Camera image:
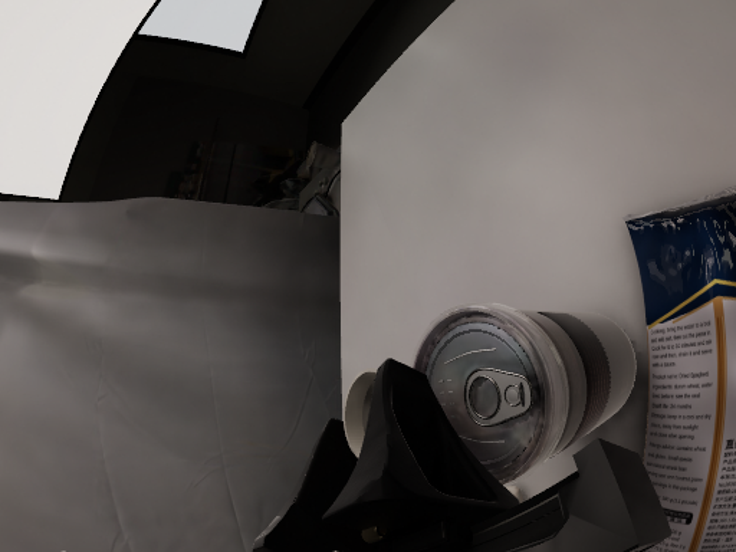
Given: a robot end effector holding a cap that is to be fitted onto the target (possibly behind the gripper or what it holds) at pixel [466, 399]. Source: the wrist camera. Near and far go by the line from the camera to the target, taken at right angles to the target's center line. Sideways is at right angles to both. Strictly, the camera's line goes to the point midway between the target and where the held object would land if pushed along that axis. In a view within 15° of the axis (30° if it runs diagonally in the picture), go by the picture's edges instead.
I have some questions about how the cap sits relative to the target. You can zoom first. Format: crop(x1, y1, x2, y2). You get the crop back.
crop(270, 192, 630, 552)
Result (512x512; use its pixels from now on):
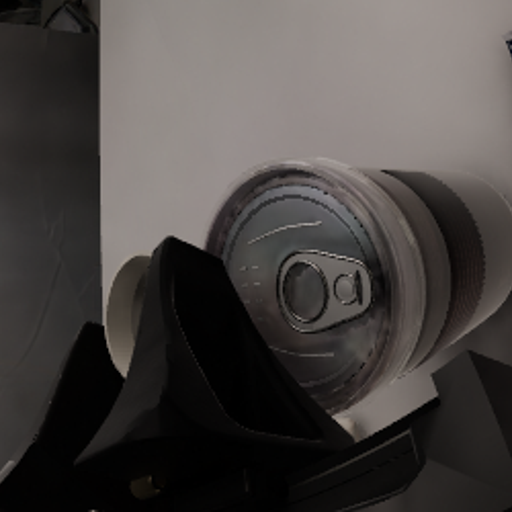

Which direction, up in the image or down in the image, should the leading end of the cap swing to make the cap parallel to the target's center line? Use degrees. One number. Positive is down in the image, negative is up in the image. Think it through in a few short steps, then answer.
Leading end at [169, 317]
10 mm back along its center line: [142, 317]
If it were straight, that would be at [141, 321]
The difference has a component of 3.8 px up in the image
At about 3.35 px/mm, that's 3.8 / 3.35 = 1.1 mm
Its tail end leans asin(1.1 / 10) = 6° that way, so its leading end points down in the image
Final answer: -6

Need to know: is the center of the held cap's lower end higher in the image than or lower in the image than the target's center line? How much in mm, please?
Lower, 1.2 mm

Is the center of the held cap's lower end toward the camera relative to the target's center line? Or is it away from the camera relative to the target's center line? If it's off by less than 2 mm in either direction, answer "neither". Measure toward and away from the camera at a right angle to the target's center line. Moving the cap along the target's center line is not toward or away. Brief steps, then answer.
Leading end at [169, 317], target at [279, 294]
Gap along the axis ≈ 14.0 mm
Pushed straight on, it lands at [205, 312]
Its miss has a component of 75.0 px away from the camera
Scale that way ≈ 2.29 px/mm
Offset = 75.0 / 2.29 = 32.8 mm
Final answer: Away

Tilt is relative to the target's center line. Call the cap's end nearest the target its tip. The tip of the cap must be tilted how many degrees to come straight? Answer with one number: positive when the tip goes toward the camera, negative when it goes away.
+6°

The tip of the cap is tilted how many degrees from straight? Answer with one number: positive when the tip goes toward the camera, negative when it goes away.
-6°

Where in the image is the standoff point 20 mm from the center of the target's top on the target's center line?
[223, 305]

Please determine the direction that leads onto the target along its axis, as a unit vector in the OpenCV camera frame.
[0.86, 0.11, 0.50]

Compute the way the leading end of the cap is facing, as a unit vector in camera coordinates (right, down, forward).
[0.81, 0.25, 0.53]

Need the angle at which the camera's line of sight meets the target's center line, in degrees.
43 degrees

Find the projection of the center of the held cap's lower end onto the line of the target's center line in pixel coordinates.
[241, 301]
